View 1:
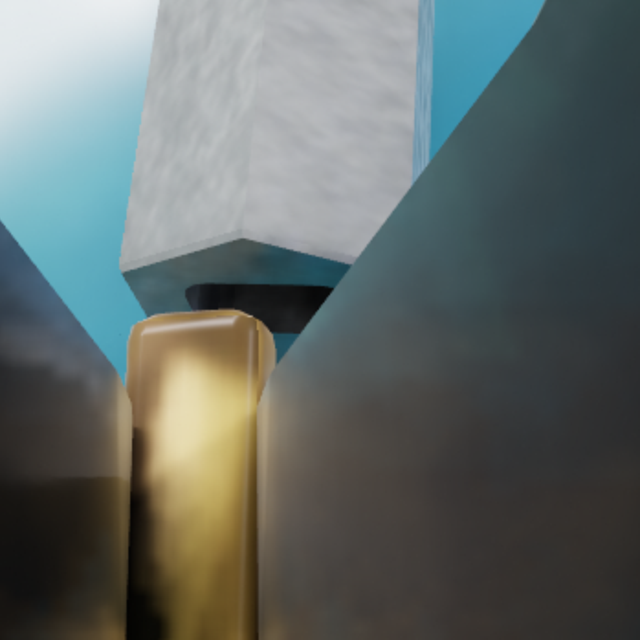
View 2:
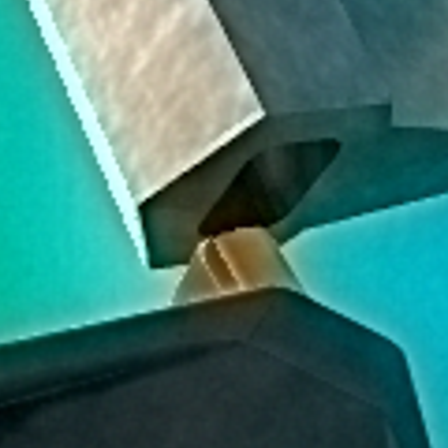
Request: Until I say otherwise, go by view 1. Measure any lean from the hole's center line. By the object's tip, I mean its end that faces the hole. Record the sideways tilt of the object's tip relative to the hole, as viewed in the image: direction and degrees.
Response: Left, 4.6°
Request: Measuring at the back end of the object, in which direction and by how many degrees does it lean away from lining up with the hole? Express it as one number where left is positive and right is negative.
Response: -4.6°
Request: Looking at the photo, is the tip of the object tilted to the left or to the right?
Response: To the left.
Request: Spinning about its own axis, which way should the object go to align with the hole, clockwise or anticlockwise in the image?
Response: It should go clockwise.
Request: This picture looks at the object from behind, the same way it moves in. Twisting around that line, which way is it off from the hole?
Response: Counterclockwise.
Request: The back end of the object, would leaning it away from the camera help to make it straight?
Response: No
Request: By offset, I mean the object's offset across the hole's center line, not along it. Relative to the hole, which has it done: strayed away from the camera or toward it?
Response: toward
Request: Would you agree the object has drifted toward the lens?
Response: Yes
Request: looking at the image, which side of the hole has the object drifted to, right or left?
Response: left
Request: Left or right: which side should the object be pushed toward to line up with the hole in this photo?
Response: right
